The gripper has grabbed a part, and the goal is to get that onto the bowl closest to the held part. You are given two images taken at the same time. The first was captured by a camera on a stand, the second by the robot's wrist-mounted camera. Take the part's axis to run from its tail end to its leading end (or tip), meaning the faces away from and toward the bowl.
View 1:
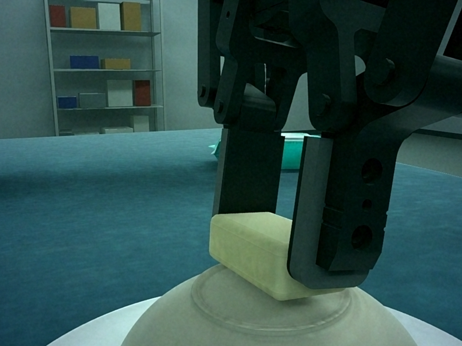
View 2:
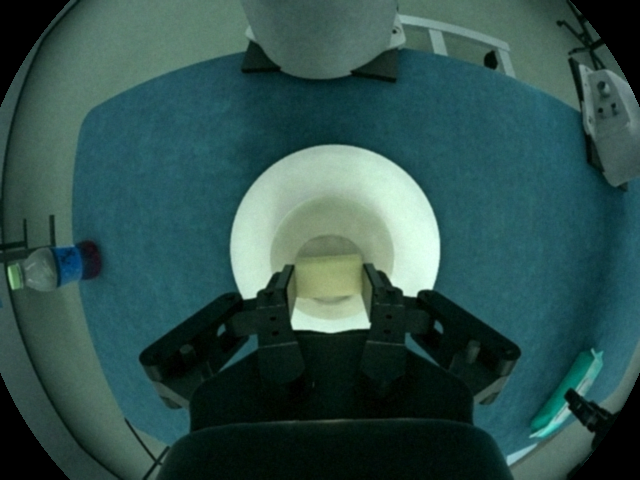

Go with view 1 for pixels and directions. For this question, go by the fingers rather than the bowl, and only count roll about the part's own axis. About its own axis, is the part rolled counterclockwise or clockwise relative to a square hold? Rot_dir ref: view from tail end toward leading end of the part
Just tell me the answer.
counterclockwise
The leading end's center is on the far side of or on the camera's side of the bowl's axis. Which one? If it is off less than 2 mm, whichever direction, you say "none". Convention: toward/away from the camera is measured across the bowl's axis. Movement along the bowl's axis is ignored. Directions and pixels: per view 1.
none
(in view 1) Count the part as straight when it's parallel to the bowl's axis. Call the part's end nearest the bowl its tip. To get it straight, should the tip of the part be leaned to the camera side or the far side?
Lean it 6° to the far side.
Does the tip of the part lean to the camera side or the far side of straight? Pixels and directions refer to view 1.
It leans to the camera side, by 6°.
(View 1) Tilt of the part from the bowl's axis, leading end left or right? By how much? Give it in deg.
left, 3°
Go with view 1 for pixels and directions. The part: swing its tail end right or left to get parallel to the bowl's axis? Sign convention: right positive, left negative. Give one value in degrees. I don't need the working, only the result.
-3
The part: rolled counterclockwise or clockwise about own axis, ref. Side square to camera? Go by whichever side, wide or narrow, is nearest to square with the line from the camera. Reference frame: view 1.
counterclockwise
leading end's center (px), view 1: (271, 273)
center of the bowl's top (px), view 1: (270, 289)
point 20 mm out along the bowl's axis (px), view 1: (271, 228)
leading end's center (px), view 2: (328, 272)
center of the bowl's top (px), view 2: (329, 270)
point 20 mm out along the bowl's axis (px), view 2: (327, 277)
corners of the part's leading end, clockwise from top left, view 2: (295, 257), (359, 253), (360, 286), (299, 290)
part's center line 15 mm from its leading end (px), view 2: (329, 280)
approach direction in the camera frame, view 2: [0.09, -0.10, 0.99]
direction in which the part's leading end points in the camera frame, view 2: [0.02, -0.20, 0.98]
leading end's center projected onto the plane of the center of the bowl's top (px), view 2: (329, 270)
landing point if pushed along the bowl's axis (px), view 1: (271, 289)
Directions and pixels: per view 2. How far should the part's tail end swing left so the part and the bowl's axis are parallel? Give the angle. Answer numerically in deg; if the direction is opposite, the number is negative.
4
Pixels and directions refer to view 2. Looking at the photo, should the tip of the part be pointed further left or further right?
It should be pointed further right.
